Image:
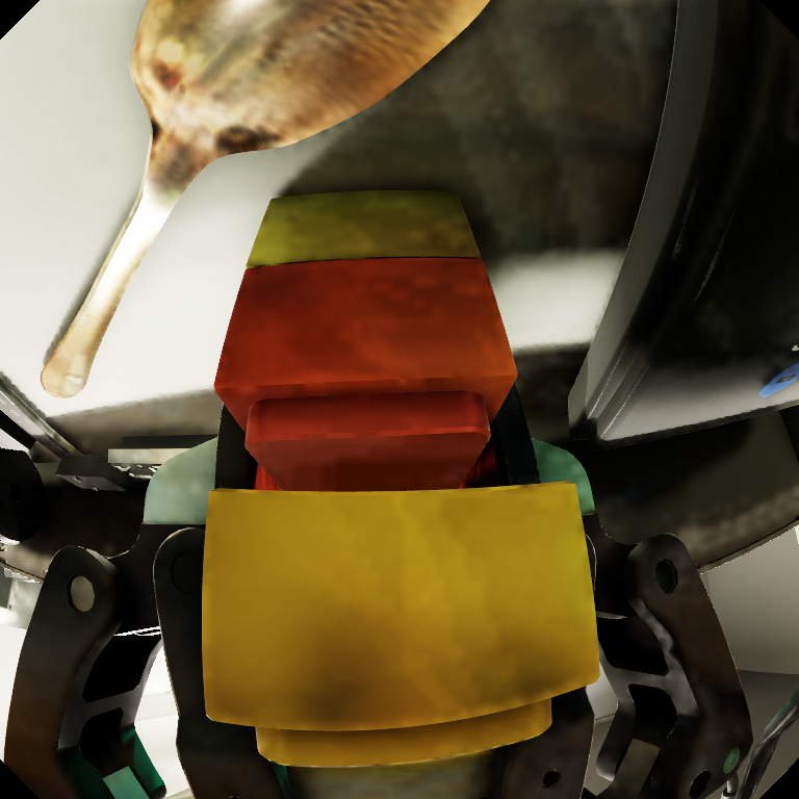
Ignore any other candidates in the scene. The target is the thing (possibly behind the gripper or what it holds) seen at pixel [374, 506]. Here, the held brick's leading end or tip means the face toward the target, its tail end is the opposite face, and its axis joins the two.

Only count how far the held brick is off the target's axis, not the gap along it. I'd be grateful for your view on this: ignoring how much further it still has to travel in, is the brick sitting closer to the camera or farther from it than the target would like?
closer
